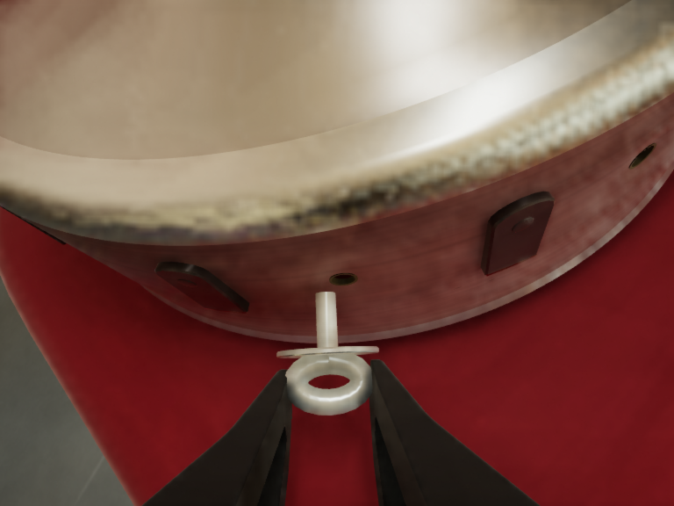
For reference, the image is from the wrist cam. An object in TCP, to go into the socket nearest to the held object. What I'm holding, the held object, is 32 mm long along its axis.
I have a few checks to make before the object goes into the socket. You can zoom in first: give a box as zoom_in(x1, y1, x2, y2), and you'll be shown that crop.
zoom_in(230, 260, 410, 440)
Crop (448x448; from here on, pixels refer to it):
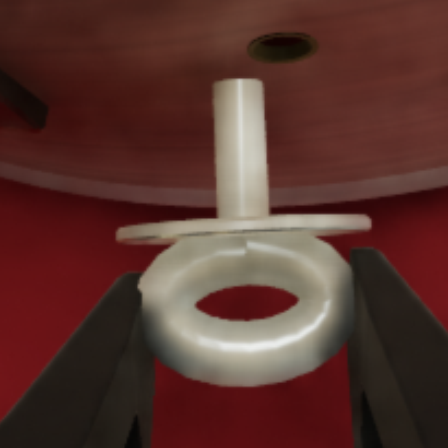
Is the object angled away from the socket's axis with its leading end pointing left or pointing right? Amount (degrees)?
Right, 1 degree
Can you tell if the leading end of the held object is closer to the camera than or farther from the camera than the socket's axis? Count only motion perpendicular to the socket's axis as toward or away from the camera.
Farther
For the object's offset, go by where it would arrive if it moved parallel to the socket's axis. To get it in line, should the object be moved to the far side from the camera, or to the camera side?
To the camera side, 2 mm.
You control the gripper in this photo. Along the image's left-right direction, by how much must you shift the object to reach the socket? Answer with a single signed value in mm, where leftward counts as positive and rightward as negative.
-5 mm
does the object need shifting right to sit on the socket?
yes
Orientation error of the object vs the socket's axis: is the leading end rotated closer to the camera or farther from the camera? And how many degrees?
Closer, 12 degrees
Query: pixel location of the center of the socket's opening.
[282, 50]
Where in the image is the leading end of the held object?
[237, 83]
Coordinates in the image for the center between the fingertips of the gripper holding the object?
[249, 303]
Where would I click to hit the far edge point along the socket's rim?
[283, 61]
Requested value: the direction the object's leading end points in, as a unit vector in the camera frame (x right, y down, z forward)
[-0.05, -0.96, 0.27]
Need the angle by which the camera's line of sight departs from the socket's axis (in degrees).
66 degrees
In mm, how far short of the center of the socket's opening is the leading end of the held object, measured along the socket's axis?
3 mm
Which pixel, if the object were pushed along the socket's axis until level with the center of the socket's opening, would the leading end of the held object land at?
[236, 60]
